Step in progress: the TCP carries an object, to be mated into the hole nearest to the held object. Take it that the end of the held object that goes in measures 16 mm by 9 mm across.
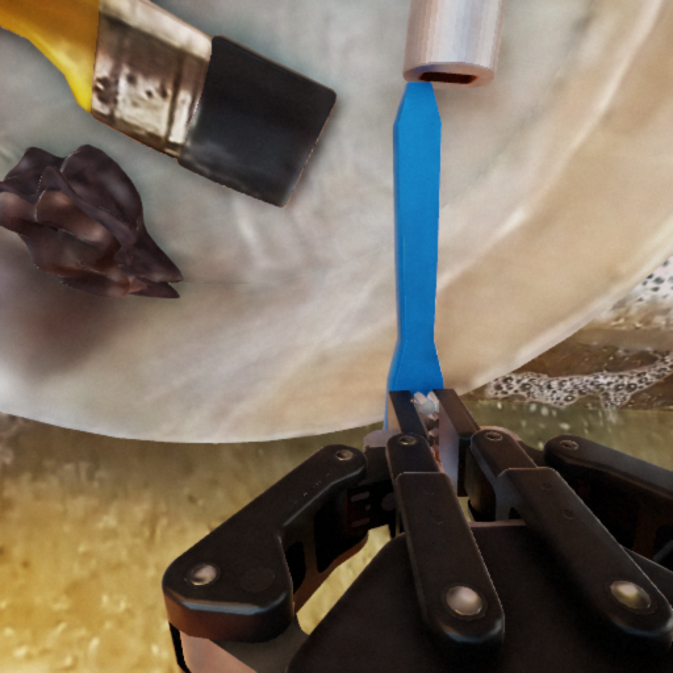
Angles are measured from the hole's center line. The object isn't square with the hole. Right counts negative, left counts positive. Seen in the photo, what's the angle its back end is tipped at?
-6.5°
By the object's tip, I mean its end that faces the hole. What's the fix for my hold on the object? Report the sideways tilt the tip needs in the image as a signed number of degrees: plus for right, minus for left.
6.5°
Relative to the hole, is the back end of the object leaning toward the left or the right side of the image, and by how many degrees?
Toward the right side, 6.5 degrees
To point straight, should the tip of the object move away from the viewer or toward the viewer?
toward
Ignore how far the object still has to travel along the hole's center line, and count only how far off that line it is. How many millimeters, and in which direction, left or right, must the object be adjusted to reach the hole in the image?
10 mm, right
